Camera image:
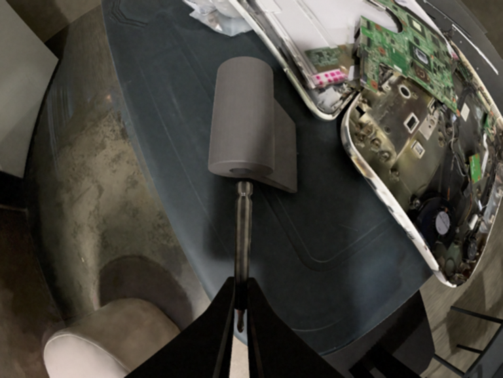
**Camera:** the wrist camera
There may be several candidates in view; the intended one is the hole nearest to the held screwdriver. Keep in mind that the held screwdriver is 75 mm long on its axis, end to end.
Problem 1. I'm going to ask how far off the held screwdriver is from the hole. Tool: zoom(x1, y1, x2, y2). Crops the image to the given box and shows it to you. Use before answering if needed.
zoom(180, 140, 280, 240)
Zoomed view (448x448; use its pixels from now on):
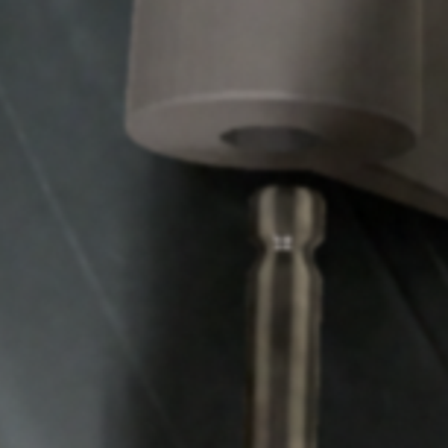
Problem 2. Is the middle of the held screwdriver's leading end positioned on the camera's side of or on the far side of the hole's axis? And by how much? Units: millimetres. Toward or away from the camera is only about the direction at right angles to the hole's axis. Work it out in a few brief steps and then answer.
Leading end at [287, 190], hole at [272, 139]
Gap along the axis ≈ 4.6 mm
Pushed straight in, it lands at [288, 148]
Its miss has a component of 8.9 px away from the camera
Scale that way ≈ 2.26 px/mm
Offset = 8.9 / 2.26 = 3.9 mm
=> far side, 3.9 mm
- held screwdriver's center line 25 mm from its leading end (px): [279, 429]
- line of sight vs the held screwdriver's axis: 82°
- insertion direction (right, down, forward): [0.03, -0.99, 0.16]
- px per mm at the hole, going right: 9.8
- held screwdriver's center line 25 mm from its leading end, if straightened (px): [279, 430]
